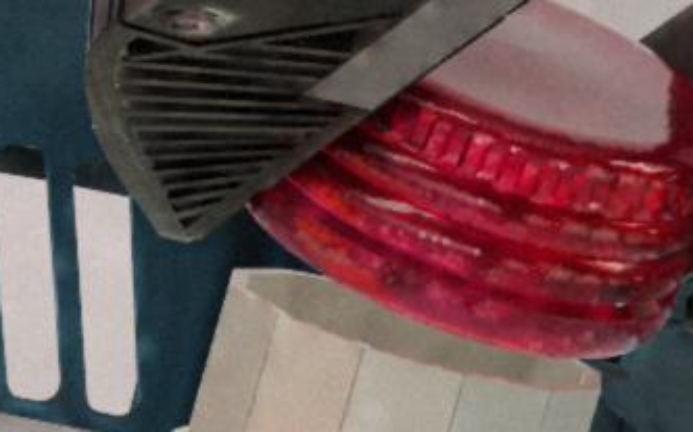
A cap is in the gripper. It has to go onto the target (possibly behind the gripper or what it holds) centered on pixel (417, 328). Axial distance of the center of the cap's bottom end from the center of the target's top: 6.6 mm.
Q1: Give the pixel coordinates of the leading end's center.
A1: (444, 255)
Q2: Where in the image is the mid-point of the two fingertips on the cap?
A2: (415, 143)
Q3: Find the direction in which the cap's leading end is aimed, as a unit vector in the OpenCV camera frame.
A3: [-0.35, 0.86, 0.37]
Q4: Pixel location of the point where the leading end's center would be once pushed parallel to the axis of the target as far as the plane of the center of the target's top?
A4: (423, 329)
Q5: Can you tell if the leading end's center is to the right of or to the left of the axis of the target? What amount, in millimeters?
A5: 0.5 mm right
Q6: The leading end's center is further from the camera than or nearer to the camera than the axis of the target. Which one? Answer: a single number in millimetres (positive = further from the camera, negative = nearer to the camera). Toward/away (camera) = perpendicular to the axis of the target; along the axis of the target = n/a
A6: 0.0
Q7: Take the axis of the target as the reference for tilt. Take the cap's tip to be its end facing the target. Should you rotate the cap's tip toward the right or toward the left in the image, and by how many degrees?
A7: Toward the right, 5°
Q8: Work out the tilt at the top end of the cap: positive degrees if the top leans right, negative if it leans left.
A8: +5°
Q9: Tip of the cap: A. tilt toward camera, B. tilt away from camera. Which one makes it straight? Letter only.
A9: A
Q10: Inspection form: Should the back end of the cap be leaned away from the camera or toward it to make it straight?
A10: The back end should be leaned 12° away from the camera.
